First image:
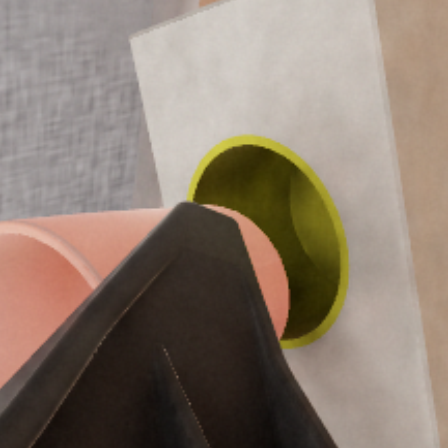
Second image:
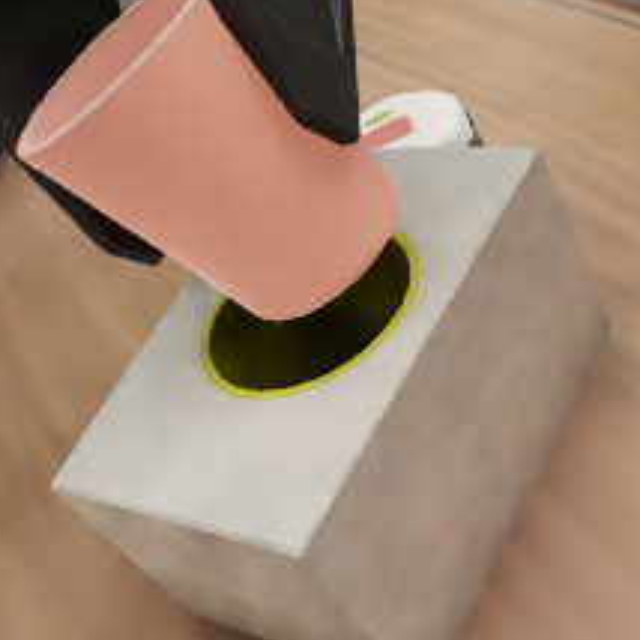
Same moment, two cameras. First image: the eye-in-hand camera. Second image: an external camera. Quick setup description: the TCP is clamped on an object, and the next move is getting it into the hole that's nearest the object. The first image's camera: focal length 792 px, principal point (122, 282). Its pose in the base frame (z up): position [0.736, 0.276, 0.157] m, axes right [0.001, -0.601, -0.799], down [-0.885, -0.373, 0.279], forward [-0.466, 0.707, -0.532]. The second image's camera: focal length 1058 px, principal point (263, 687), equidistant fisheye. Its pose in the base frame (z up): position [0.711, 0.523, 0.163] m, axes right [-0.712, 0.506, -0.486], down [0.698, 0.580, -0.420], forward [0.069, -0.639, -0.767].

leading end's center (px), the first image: (221, 285)
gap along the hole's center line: 6.7 mm
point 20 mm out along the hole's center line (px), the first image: (181, 273)

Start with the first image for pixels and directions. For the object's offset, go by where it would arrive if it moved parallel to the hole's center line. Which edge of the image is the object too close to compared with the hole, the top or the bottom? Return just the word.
bottom
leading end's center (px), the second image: (329, 253)

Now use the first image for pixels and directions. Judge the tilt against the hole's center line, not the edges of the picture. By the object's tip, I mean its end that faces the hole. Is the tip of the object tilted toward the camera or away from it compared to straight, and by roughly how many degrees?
Away from the camera, 14°

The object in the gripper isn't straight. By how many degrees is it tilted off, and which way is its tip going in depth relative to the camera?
14°, tip away from the camera
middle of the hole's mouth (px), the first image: (258, 245)

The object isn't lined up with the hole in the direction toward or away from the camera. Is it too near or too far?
Too far
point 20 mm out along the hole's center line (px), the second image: (250, 225)
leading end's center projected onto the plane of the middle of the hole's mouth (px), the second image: (346, 279)
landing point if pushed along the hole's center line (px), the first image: (245, 276)
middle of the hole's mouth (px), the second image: (306, 303)
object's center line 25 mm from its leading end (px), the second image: (231, 157)
